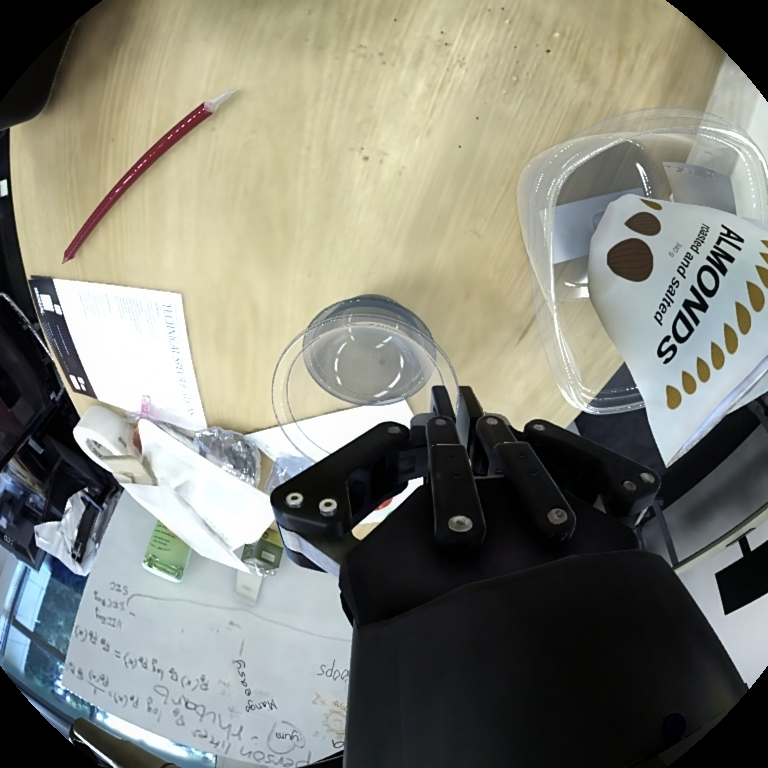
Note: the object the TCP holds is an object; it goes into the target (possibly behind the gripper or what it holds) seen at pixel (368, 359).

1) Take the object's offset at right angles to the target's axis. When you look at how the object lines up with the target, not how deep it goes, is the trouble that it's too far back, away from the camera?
No
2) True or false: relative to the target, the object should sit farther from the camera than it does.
True
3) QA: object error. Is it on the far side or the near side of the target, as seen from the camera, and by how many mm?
Near side, 11.7 mm
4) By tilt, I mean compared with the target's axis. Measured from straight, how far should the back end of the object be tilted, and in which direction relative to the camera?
15°, away from the camera
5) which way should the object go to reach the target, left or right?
left
